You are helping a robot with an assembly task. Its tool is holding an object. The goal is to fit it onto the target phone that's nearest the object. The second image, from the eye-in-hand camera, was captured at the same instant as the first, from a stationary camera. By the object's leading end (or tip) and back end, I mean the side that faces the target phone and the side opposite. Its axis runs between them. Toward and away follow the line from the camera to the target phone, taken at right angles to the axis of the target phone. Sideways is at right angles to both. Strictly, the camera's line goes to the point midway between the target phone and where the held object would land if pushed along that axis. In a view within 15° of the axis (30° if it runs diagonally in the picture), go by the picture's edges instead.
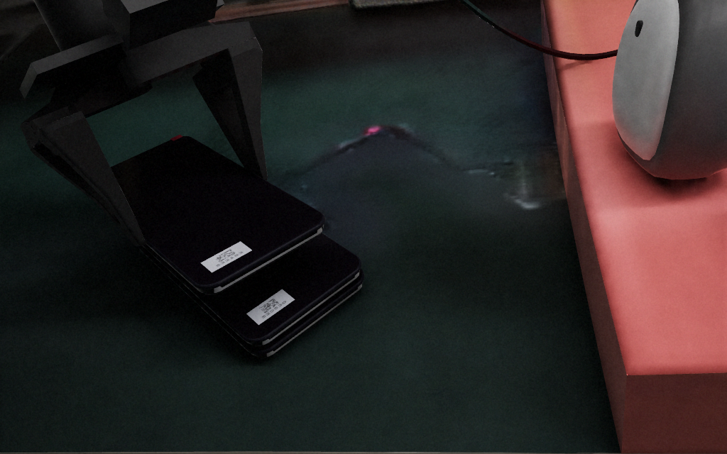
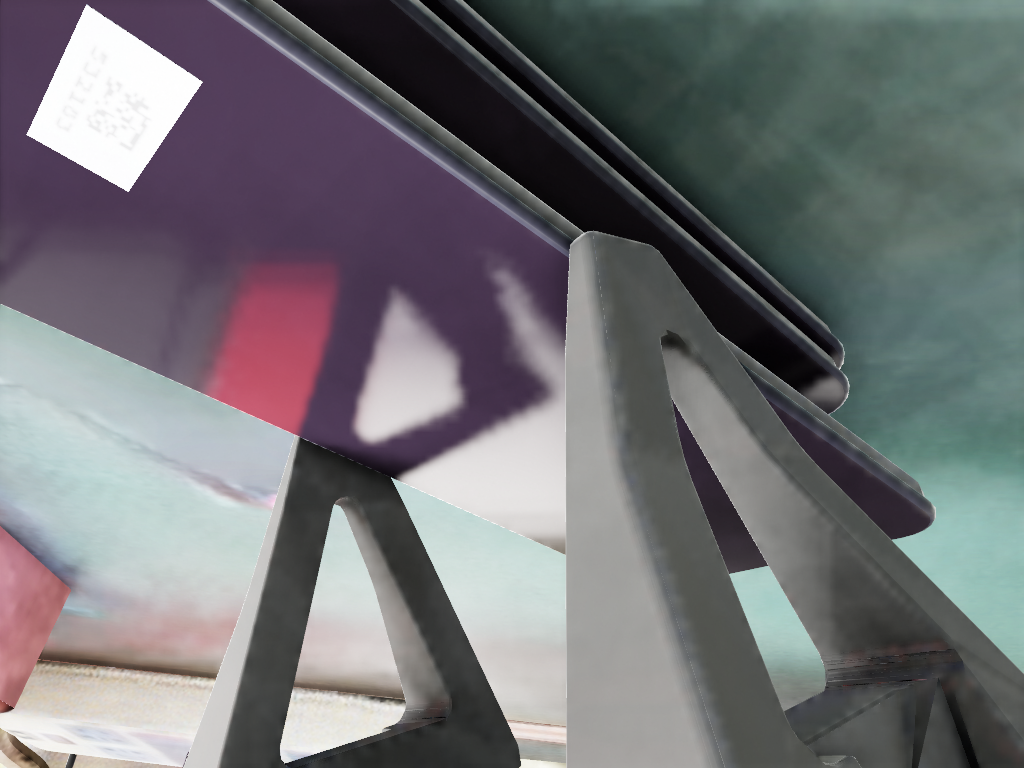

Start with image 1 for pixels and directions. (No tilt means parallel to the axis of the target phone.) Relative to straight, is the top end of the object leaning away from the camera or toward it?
It leans 4.7 degrees away from the camera.
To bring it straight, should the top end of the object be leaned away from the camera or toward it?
Lean it 4.7 degrees toward the camera.
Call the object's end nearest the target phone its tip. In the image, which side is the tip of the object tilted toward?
Left
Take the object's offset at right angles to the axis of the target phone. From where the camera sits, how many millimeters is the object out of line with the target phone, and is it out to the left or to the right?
10.7 mm, to the left
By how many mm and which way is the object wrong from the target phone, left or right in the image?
10.7 mm left
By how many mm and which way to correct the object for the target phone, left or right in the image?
10.7 mm right
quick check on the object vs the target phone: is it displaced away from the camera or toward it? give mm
away from the camera, 7.4 mm
